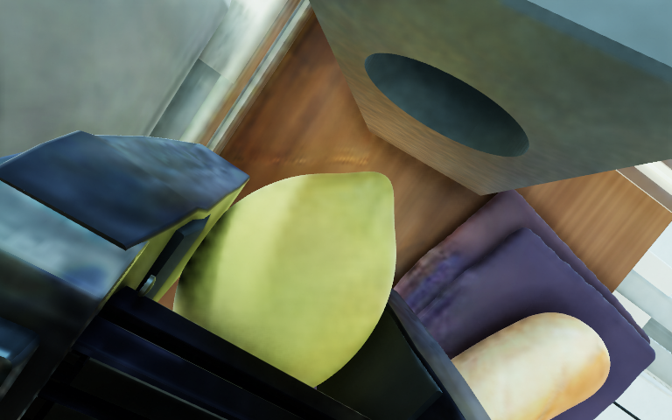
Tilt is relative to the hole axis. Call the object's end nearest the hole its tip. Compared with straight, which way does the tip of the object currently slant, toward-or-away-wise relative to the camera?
Toward the camera
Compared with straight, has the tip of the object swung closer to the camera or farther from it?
closer
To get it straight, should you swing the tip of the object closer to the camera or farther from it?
farther
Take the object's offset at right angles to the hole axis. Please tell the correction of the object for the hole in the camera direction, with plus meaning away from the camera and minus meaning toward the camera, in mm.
-2 mm
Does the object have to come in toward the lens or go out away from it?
in
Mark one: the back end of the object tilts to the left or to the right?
left
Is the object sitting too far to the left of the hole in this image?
Yes
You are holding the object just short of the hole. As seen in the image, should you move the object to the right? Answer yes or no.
Yes
